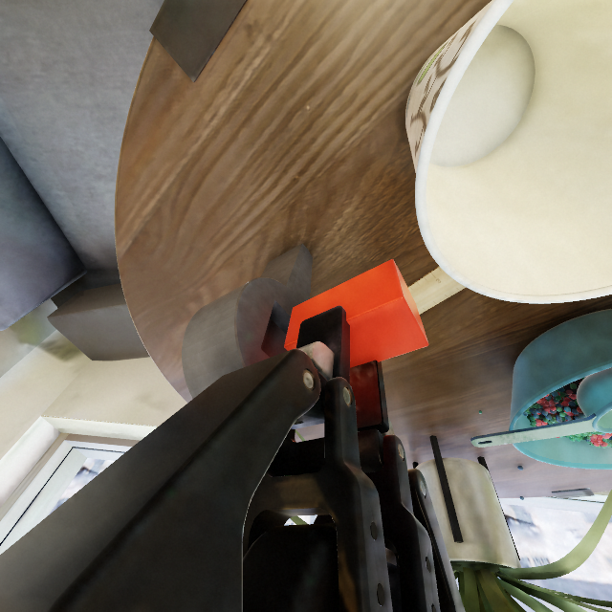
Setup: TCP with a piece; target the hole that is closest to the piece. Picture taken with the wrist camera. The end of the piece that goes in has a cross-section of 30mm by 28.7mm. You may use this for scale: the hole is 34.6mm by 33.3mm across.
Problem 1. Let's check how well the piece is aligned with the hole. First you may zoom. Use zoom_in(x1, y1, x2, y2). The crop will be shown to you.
zoom_in(220, 230, 450, 460)
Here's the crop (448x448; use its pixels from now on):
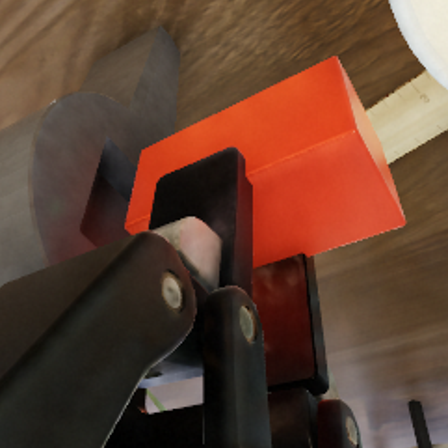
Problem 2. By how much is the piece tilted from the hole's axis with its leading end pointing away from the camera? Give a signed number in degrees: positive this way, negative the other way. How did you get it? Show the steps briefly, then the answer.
If it were straight, the piece would be seen about 61° from end-on
It's seen about 62° from end-on
Its back end leans 62 - 61 = 1° away from the camera, so its leading end points towards the camera
=> -1
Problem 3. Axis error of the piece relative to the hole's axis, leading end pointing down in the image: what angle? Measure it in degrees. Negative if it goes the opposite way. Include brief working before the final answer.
Leading end at (163, 221)
50 mm back along its center line: (344, 153)
If it were straight, that would be at (344, 154)
The difference has a component of 0.2 px up in the image
At about 4.43 px/mm, that's 0.2 / 4.43 = 0.0 mm
Its back end leans asin(0.0 / 50) = 0° that way
=> 0
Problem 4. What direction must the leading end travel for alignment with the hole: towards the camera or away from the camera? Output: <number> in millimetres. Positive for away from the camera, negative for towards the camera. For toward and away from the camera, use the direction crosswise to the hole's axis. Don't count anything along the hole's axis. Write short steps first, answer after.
Leading end at (163, 221), hole at (135, 220)
Gap along the axis ≈ 4.6 mm
Pushed straight in, it lands at (149, 226)
Its miss has a component of 11.5 px away from the camera
Scale that way ≈ 1.94 px/mm
Offset = 11.5 / 1.94 = 5.9 mm
=> -5.9
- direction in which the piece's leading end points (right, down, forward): [-0.83, 0.36, 0.42]
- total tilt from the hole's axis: 1°
